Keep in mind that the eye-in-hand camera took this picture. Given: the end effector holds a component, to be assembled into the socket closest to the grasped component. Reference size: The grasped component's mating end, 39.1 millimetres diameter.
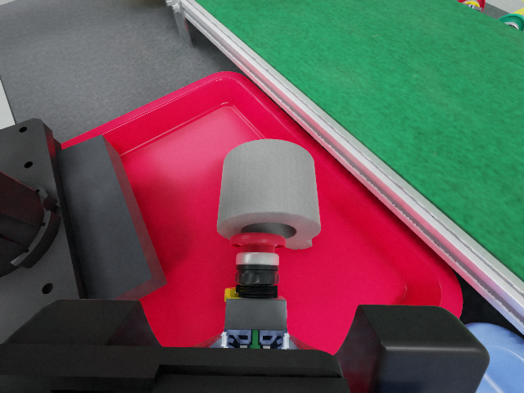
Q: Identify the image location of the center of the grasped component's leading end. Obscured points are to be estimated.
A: (258, 234)
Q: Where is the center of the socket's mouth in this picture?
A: (268, 232)
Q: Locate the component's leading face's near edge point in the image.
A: (257, 230)
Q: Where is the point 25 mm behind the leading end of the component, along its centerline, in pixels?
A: (257, 271)
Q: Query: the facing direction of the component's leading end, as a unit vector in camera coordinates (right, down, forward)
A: [0.02, -0.95, 0.31]
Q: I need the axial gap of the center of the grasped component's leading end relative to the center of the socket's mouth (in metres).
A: 0.003
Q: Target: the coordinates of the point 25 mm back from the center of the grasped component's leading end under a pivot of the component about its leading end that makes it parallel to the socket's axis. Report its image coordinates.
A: (257, 271)
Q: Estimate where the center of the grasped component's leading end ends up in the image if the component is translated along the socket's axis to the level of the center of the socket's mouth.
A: (258, 230)
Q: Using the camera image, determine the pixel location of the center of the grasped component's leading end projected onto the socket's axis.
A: (268, 237)
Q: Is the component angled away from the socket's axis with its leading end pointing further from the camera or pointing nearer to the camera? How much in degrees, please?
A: 9° nearer
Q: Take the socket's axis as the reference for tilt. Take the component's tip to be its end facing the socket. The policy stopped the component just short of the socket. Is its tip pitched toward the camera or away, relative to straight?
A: Its tip is pitched toward the camera.
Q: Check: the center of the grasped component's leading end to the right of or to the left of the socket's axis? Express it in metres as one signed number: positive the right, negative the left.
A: -0.007
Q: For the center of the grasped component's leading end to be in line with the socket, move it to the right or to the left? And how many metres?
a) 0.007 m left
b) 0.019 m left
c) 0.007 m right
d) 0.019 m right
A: c
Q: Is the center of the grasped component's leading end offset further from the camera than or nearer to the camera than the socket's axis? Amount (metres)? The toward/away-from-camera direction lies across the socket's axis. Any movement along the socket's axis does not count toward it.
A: Hard to tell from this view: somewhere between 0.013 m nearer and 0.003 m nearer. A closer look or another angle would help.
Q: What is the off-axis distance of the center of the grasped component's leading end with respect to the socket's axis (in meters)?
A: 0.009
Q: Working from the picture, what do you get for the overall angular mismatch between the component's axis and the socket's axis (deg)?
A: 9
